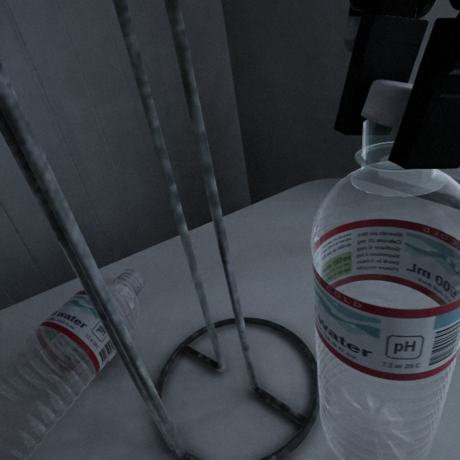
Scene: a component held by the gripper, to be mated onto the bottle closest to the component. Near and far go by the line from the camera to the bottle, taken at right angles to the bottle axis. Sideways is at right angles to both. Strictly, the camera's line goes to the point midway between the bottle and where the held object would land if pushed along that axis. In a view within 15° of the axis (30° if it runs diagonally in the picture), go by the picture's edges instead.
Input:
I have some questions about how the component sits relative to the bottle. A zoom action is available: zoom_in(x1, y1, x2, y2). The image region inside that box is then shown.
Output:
zoom_in(310, 60, 460, 210)
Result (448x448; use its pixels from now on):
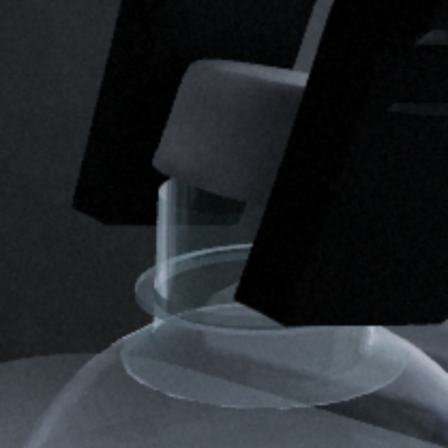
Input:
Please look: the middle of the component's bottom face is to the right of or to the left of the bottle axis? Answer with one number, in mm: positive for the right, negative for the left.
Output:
0.4
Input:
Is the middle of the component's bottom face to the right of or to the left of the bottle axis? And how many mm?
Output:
Right, 0.4 mm
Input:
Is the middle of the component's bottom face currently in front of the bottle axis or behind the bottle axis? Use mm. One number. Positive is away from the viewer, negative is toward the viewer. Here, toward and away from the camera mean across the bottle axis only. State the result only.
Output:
0.0
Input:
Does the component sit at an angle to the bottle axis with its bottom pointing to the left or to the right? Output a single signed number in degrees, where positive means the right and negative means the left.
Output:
-16
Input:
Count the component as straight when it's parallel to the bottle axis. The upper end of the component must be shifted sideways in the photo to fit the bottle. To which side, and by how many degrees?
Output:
Left, 16°
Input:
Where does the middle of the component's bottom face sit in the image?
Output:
(276, 188)
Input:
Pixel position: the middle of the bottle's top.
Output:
(263, 278)
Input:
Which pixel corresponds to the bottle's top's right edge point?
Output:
(406, 276)
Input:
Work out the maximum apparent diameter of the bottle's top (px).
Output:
267 px
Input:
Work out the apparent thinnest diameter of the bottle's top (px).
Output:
82 px
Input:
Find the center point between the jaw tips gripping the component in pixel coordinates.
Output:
(230, 263)
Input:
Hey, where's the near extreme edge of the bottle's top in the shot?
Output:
(258, 324)
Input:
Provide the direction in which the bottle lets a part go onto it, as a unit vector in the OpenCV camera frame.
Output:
[0.16, 0.85, 0.50]
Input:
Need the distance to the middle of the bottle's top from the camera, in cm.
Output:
13.2 cm
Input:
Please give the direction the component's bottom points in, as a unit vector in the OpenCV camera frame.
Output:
[-0.14, 0.84, 0.52]
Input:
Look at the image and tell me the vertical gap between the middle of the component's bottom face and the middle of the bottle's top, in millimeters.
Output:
10.5 mm
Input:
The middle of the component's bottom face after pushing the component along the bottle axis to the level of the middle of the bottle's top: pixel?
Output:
(267, 278)
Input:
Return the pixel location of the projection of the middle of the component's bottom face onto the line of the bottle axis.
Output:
(272, 188)
